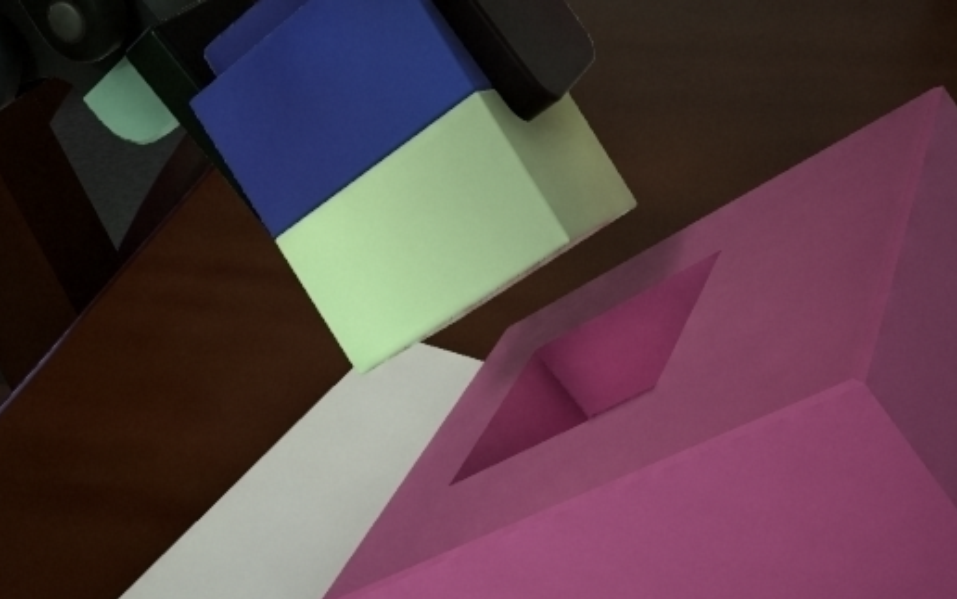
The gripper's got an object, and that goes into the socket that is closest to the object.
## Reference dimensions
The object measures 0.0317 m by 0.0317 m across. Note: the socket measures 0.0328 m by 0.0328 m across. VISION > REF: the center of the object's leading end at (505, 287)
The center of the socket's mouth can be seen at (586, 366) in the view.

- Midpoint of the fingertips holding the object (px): (455, 169)
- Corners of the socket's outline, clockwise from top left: (535, 349), (722, 249), (654, 389), (448, 486)
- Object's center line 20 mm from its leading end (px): (420, 152)
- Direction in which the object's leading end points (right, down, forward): [0.53, 0.85, 0.01]
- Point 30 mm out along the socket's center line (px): (439, 180)
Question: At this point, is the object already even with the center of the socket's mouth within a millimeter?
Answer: No
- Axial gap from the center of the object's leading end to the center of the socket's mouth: 14.1 mm
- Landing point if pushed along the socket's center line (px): (572, 371)
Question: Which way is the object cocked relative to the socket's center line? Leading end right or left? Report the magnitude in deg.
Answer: Left, 6°
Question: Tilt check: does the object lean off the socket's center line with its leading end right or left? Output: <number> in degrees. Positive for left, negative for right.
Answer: 6
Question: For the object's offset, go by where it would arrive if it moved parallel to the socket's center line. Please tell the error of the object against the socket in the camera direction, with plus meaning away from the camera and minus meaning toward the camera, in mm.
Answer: +2.4 mm
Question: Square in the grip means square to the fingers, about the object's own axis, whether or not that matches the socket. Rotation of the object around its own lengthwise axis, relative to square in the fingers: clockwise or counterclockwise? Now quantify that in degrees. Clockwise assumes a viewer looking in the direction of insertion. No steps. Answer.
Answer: Counterclockwise, 9°
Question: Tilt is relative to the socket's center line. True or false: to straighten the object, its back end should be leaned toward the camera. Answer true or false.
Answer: true
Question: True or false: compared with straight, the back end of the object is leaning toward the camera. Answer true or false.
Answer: false
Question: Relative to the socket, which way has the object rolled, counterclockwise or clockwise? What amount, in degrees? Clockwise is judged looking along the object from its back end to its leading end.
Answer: Counterclockwise, 12°
